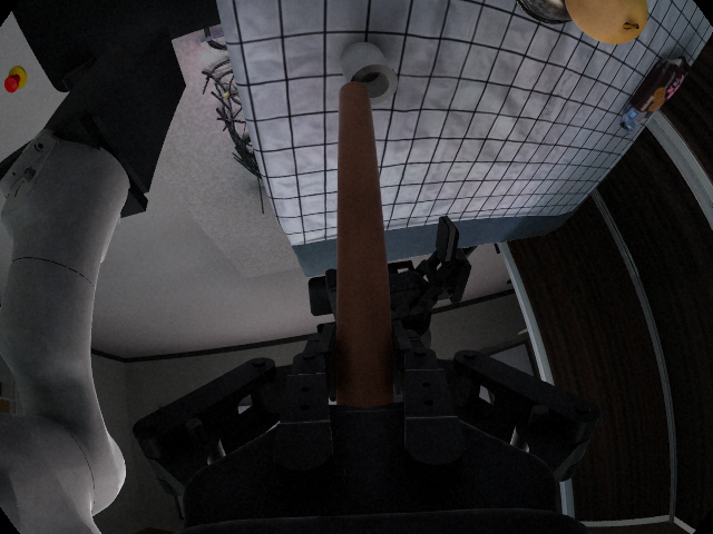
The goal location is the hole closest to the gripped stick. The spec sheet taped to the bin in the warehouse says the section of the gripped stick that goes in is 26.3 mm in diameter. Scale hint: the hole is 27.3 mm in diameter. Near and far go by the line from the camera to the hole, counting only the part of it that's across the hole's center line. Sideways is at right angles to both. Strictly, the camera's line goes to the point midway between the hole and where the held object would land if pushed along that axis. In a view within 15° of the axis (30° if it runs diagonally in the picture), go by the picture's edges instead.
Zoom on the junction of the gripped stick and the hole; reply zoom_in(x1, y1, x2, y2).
zoom_in(310, 40, 430, 160)
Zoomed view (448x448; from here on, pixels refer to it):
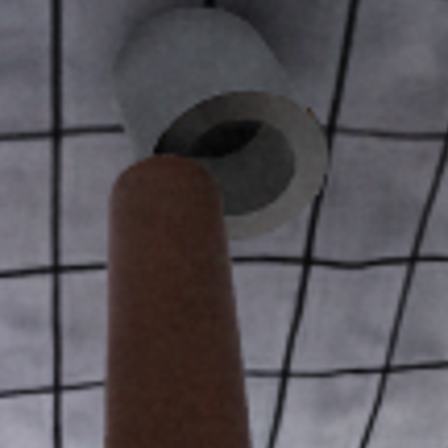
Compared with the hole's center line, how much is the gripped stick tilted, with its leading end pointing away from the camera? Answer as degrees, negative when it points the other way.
4
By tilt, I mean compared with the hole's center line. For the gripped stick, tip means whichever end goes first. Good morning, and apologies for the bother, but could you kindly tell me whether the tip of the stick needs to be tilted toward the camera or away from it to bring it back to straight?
Toward
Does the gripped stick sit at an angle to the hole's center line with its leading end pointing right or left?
Right
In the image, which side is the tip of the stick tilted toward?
Right
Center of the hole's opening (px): [239, 168]
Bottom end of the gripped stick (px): [165, 198]
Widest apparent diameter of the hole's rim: 117 px
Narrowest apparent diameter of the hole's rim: 94 px
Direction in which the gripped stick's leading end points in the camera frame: [-0.02, -0.90, 0.43]
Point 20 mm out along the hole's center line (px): [260, 212]
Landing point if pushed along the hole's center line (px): [163, 192]
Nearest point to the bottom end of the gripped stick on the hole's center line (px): [242, 174]
